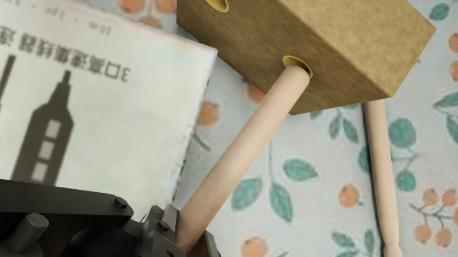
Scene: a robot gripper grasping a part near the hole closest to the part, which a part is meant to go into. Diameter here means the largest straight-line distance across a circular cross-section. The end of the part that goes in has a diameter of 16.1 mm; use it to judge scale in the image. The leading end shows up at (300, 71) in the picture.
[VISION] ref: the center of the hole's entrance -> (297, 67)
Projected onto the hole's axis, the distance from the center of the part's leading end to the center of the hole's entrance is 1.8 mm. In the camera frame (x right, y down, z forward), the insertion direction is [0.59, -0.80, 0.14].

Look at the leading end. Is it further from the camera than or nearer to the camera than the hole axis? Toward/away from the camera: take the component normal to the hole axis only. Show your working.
Leading end at (300, 71), hole at (297, 67)
Gap along the axis ≈ 1.8 mm
Pushed straight in, it lands at (302, 68)
Its miss has a component of 1.8 px nearer to the camera
Scale that way ≈ 0.75 px/mm
Offset = 1.8 / 0.75 = 2.4 mm
Answer: nearer
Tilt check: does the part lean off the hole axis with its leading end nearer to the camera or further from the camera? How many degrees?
4 deg further
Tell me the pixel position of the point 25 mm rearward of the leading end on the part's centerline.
(277, 103)
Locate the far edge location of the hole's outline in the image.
(293, 72)
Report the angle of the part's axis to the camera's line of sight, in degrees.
61
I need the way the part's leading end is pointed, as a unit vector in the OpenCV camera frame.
[0.59, -0.78, 0.21]
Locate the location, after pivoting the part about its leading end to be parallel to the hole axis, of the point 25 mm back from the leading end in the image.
(276, 104)
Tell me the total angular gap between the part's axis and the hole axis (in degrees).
4
